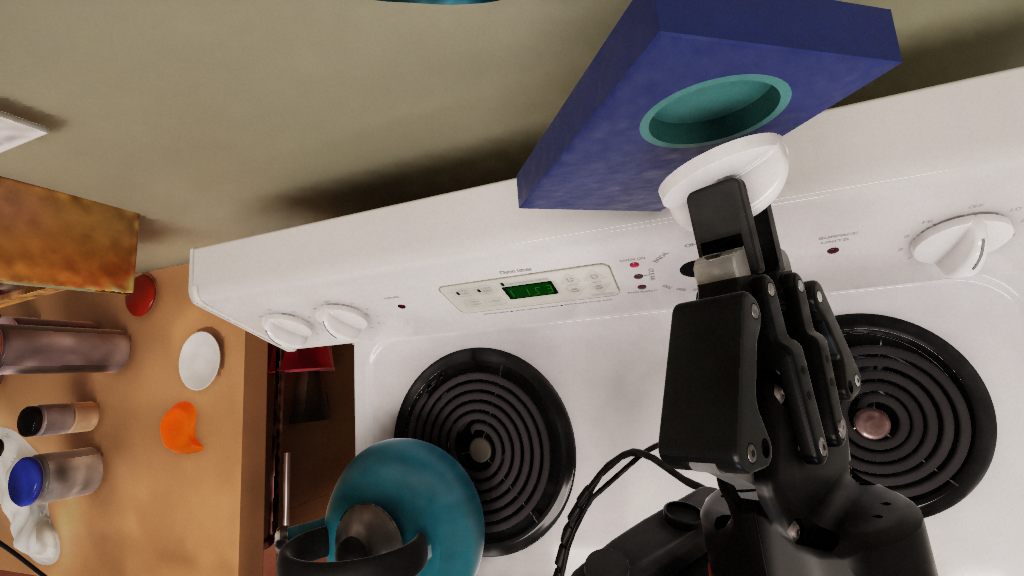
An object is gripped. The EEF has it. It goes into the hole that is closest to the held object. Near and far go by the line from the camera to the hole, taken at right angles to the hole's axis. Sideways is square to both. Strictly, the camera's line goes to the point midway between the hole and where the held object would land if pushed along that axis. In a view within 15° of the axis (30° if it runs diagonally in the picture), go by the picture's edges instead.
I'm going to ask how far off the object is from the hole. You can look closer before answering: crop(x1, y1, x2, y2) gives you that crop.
crop(550, 0, 810, 260)
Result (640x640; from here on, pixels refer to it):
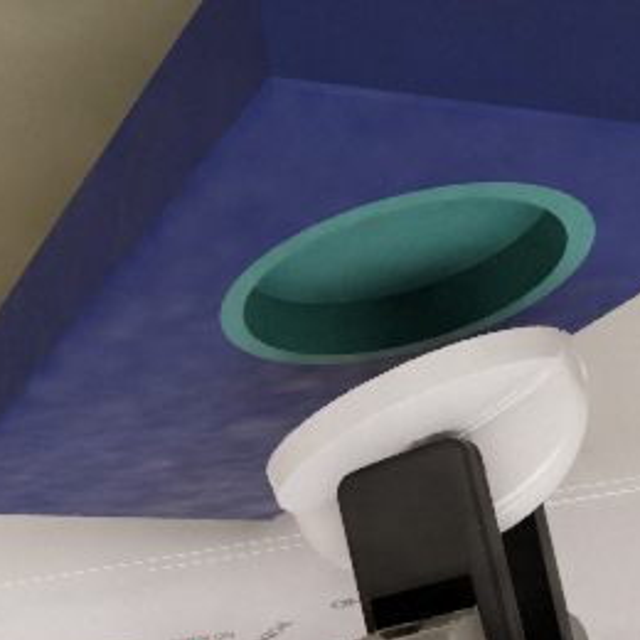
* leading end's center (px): (414,415)
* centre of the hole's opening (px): (398,285)
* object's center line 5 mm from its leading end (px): (425,441)
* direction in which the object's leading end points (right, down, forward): [-0.28, -0.93, 0.23]
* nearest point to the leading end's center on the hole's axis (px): (417,415)
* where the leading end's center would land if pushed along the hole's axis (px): (395,285)
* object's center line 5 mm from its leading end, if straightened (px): (418,443)
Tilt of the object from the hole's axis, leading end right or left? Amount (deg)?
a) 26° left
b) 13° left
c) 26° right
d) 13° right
b
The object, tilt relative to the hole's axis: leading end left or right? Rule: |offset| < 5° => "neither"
left
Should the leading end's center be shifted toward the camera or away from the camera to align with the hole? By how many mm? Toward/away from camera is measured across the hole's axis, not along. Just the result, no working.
0 mm
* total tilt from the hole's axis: 13°
